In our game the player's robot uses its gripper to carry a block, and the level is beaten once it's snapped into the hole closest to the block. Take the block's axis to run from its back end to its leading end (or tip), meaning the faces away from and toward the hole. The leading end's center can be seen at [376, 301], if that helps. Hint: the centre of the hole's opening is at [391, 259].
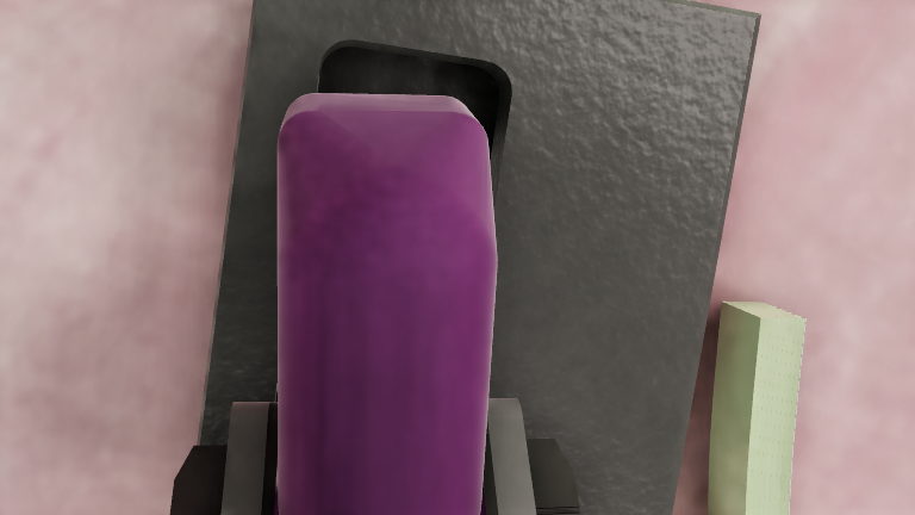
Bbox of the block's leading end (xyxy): [283, 90, 474, 486]
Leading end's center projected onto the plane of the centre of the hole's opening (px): [374, 294]

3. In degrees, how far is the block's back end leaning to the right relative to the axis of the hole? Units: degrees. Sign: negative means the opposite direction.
-1

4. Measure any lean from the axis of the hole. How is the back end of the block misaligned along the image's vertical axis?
Tilted down

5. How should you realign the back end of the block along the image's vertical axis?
Tilt it up
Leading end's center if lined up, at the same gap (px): [394, 264]

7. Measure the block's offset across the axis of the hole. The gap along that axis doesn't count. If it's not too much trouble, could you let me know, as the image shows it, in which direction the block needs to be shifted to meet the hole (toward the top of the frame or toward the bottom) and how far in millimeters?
Toward the top of the frame, 6 mm

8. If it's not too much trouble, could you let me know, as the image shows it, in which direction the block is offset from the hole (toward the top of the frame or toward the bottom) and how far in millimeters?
Toward the bottom of the frame, 6 mm
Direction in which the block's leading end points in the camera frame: [-0.11, -0.30, 0.95]

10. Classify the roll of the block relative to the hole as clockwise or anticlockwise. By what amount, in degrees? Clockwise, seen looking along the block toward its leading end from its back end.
7 deg anticlockwise
